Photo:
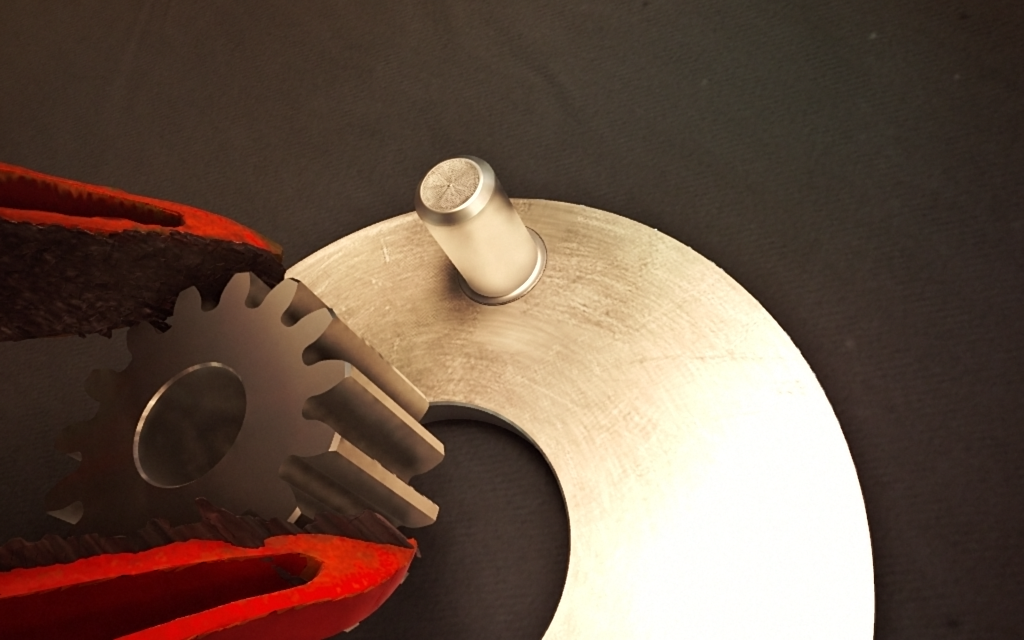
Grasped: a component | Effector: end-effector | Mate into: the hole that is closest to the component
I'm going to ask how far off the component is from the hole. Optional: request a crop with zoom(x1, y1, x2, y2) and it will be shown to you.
zoom(110, 50, 700, 640)
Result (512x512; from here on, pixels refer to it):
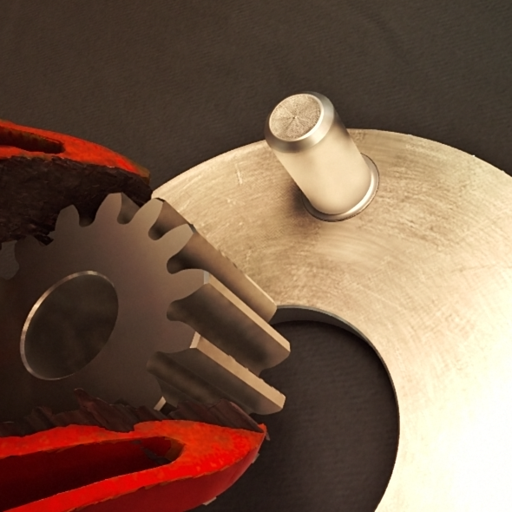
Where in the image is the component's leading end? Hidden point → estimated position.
(172, 385)
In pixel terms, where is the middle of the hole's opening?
(268, 432)
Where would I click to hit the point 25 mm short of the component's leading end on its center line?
(70, 324)
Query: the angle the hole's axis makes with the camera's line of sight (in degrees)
28 degrees
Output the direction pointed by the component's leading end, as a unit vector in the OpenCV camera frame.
[0.36, 0.49, 0.79]
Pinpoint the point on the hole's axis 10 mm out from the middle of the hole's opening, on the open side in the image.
(244, 418)
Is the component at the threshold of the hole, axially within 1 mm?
no
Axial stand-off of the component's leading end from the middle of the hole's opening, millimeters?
26.3 mm
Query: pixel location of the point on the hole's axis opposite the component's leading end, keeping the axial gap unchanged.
(200, 393)
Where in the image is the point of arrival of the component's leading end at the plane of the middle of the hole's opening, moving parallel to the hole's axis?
(243, 424)
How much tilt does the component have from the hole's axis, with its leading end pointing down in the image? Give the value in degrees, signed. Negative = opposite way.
1
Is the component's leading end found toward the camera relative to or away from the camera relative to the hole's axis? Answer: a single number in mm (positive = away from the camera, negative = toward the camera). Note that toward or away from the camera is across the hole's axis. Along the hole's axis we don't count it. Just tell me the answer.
5.5
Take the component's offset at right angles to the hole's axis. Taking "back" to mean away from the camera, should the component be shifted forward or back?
forward
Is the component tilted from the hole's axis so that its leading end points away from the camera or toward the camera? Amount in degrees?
toward, 4 degrees
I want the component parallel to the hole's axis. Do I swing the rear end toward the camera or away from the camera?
toward
